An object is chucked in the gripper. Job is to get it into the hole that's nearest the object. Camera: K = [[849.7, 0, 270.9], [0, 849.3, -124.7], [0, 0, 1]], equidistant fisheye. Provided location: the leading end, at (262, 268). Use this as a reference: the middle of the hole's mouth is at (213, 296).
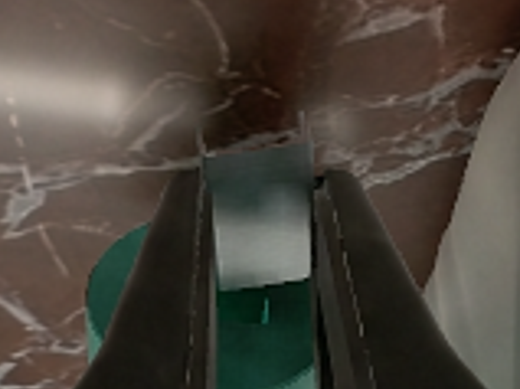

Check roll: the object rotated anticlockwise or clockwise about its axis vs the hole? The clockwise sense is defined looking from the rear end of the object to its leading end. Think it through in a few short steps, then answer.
Across its leading end, its midline runs from (214, 275) to (310, 260)
Matched to the hole, that would run from (213, 267) to (312, 268)
So it's rolled about 13° anticlockwise
=> Anticlockwise

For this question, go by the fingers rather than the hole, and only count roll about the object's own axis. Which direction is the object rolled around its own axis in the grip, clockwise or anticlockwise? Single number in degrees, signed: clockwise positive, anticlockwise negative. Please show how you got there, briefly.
Across its leading end, its midline runs from (214, 275) to (310, 260)
Square in the fingers, that would run from (213, 270) to (311, 264)
So it's rolled about 8° anticlockwise
=> -8

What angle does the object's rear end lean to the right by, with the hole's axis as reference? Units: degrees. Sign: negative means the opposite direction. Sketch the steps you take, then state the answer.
Leading end at (262, 268)
20 mm back along its center line: (255, 153)
If it were straight, that would be at (280, 154)
The difference has a component of 25.3 px to the left
At about 8.48 px/mm, that's 25.3 / 8.48 = 3.0 mm
Its rear end leans asin(3.0 / 20) = 9° that way, so its leading end points to the right
=> -9
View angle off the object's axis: 43 deg
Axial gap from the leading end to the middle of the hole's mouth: 6.2 mm
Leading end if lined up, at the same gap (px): (216, 266)
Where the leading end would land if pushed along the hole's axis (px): (257, 297)
